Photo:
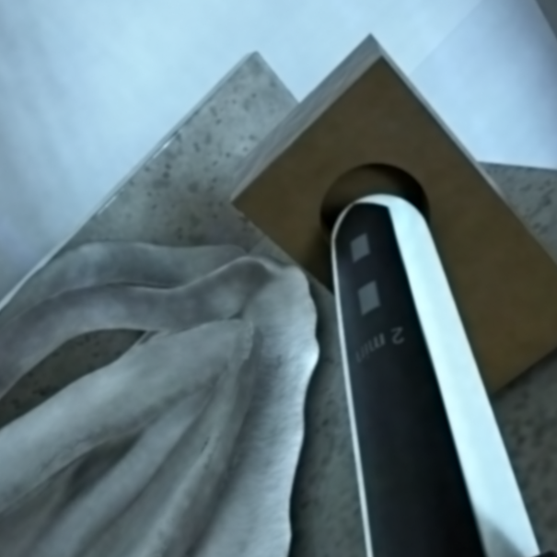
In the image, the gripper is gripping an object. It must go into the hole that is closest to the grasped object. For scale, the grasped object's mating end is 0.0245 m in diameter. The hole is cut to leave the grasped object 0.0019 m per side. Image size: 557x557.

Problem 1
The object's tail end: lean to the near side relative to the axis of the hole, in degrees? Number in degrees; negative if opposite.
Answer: -5
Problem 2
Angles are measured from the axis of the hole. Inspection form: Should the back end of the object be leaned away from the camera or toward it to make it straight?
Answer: The back end should be leaned 5° toward the camera.
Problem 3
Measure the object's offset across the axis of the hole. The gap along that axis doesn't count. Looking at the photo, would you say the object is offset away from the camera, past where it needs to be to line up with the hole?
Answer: Yes
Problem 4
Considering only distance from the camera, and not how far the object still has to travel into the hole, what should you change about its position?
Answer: Move it closer to the camera
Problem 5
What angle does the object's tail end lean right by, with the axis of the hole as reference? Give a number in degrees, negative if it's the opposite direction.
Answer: -1
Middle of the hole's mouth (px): (375, 217)
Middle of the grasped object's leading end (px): (379, 235)
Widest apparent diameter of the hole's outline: 111 px
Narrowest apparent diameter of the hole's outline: 104 px
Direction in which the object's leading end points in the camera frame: [-0.11, -0.65, 0.75]
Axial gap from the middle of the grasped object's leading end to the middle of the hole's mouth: 7 mm
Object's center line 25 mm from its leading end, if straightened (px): (392, 284)
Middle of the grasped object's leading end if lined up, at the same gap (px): (378, 229)
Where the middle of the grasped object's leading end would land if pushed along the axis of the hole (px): (376, 223)
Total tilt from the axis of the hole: 5 deg
